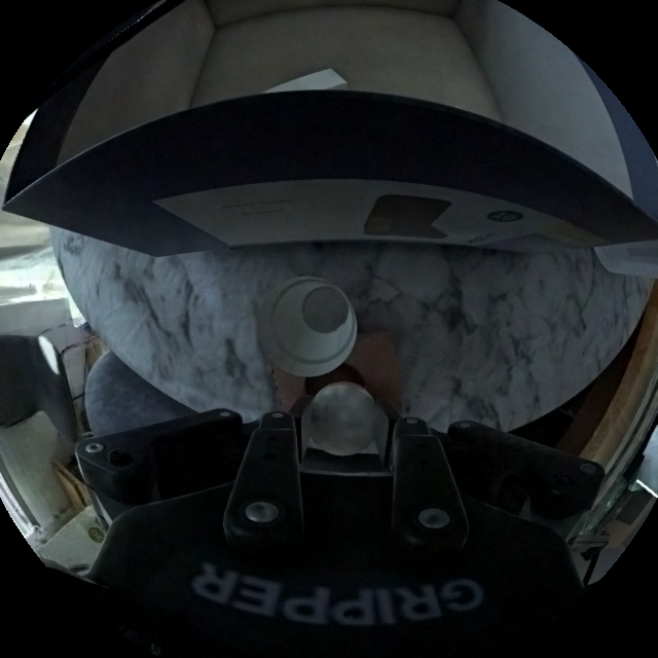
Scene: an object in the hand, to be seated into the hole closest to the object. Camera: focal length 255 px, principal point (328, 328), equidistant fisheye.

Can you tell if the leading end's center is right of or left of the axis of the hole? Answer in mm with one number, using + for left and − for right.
-6.3
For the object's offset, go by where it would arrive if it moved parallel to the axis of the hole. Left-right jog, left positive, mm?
6.3 mm
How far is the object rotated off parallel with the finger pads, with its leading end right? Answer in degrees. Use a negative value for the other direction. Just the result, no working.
1
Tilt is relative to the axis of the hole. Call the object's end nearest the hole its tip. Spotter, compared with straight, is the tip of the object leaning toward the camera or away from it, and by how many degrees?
Away from the camera, 8°
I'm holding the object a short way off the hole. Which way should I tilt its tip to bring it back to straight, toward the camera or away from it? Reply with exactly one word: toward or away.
toward
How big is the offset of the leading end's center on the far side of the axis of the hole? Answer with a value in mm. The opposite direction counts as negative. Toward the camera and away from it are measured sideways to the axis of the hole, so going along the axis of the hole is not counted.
8.3
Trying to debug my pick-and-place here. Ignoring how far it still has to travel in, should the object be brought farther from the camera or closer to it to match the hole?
Closer
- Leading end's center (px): (343, 413)
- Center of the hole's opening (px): (333, 391)
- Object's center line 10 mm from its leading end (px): (343, 419)
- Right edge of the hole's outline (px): (365, 393)
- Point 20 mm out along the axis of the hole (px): (331, 406)
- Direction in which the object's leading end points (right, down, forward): [0.06, 0.00, 1.00]
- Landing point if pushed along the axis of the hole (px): (343, 404)
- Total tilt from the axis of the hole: 8°
